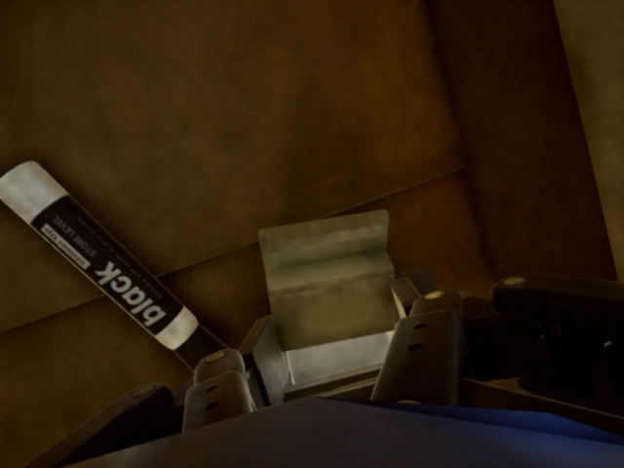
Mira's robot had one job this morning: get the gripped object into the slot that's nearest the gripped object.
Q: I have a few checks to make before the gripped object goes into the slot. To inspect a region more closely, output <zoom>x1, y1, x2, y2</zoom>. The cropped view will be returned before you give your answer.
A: <zoom>220, 160, 440, 380</zoom>
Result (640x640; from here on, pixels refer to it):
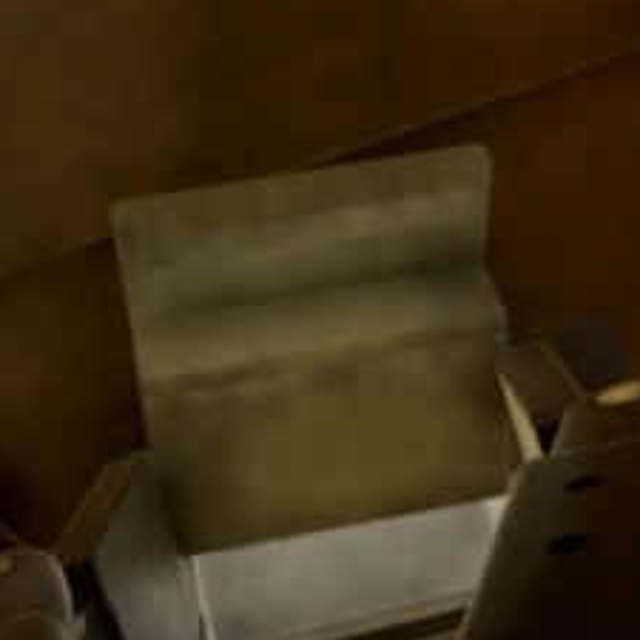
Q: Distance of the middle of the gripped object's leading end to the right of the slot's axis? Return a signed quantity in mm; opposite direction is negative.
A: -4.2
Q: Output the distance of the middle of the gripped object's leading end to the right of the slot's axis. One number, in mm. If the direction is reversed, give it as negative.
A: -4.2
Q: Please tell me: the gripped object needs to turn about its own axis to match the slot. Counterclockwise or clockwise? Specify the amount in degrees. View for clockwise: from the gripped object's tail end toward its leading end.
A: Counterclockwise, 1.8°
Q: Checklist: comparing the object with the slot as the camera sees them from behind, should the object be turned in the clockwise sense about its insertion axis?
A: No
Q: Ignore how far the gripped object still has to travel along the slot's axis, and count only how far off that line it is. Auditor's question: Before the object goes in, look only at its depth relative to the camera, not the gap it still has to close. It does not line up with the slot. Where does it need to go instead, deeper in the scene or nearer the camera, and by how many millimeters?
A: Nearer the camera, 5.5 mm
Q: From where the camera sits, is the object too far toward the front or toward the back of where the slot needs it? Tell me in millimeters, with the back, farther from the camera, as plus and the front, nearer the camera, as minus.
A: +5.5 mm
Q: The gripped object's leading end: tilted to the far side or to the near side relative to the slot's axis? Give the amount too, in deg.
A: Near side, 13.1°
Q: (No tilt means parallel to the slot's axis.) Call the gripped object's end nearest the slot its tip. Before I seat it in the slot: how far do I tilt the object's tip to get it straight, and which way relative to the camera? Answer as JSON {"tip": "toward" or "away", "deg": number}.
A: {"tip": "away", "deg": 13.1}
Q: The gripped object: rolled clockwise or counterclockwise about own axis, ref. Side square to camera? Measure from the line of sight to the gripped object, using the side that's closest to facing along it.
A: Counterclockwise
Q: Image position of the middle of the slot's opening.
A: [358, 535]
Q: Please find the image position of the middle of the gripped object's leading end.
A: [326, 468]
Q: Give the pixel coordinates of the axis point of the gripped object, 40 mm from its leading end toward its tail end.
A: [318, 241]
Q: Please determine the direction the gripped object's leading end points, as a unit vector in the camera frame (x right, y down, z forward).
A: [0.05, 0.75, 0.66]
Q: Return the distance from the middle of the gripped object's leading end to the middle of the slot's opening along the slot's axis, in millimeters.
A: 9.3 mm
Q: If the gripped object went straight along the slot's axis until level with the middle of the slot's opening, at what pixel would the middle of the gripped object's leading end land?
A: [327, 496]
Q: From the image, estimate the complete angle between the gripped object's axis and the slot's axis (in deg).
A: 13.1°
